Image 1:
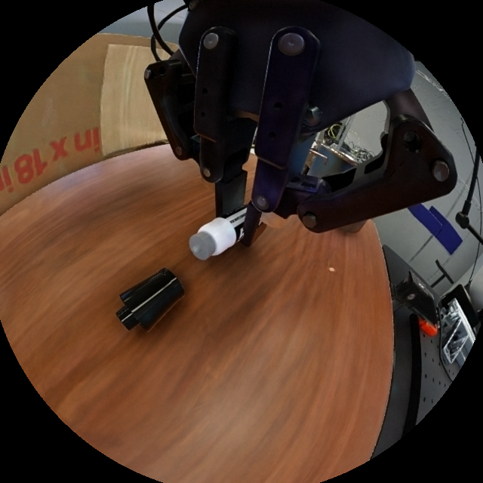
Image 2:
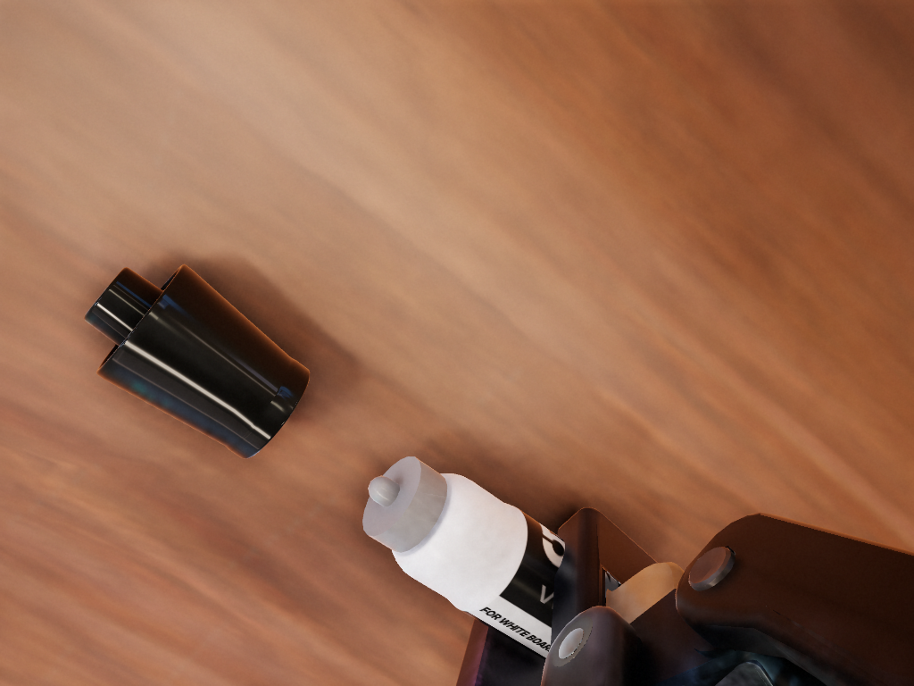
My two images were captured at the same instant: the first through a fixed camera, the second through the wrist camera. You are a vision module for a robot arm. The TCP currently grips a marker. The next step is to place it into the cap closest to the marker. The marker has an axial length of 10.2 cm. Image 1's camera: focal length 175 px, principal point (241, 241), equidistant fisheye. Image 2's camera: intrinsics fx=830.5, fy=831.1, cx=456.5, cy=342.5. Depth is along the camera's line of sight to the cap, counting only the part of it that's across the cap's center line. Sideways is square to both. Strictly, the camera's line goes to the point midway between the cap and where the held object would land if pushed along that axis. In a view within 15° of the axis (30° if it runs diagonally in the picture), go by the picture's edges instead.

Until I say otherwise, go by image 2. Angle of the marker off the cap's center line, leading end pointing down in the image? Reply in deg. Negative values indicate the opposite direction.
2
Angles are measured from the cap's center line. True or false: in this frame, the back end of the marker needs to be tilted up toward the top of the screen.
False
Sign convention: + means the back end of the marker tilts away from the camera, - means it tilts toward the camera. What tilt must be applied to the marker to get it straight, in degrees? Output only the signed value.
-3
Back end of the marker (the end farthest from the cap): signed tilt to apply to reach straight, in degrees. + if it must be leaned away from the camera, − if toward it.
-3°
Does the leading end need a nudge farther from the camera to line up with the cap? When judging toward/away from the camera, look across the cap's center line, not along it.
yes
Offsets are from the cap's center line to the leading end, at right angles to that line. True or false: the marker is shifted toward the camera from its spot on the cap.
True
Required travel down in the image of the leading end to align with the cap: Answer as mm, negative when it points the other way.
0
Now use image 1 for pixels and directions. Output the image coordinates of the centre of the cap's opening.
(172, 282)
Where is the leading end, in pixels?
(192, 251)
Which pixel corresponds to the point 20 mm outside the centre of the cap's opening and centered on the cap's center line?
(203, 258)
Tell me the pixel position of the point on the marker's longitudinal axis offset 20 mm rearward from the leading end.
(219, 234)
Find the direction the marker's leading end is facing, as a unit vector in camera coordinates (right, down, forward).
[-0.53, 0.41, -0.75]
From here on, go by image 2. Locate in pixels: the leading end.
(371, 482)
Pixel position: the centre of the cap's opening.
(276, 414)
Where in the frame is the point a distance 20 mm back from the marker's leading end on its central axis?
(472, 547)
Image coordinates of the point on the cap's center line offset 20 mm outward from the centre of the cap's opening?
(382, 489)
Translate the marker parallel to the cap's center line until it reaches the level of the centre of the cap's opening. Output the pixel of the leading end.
(284, 421)
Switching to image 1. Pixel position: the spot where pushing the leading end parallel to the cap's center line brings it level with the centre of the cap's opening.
(167, 269)
